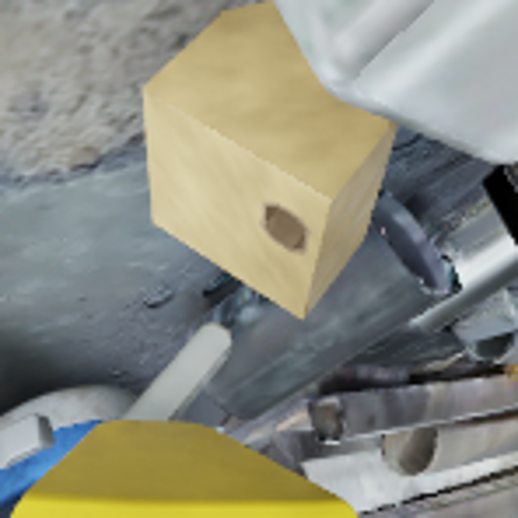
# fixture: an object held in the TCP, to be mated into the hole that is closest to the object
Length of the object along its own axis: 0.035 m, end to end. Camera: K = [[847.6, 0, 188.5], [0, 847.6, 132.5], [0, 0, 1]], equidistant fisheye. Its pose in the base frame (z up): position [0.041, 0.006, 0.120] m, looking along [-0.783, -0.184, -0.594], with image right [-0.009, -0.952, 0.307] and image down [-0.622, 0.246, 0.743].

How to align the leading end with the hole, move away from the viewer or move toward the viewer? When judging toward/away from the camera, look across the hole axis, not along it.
Away

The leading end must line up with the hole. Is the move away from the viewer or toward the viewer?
Away

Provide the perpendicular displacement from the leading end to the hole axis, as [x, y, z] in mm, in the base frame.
[-4.1, 2.5, -3.6]

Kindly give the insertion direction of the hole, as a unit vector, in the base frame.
[0.00, -0.83, -0.56]

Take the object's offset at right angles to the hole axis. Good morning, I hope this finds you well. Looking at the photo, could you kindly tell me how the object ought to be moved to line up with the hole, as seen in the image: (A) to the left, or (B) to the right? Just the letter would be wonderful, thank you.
A
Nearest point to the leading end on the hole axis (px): [198, 331]
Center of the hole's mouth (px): [284, 228]
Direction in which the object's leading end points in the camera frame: [0.53, -0.46, 0.71]

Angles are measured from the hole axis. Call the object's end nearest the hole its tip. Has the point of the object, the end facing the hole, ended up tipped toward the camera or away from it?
Away from it

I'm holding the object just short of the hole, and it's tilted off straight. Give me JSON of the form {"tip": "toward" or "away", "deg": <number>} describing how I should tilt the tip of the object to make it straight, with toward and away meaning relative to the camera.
{"tip": "toward", "deg": 17}
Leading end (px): [220, 335]

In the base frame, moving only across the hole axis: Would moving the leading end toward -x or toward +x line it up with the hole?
-x
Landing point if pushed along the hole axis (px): [307, 228]
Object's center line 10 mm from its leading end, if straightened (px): [181, 382]
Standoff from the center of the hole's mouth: 25.0 mm
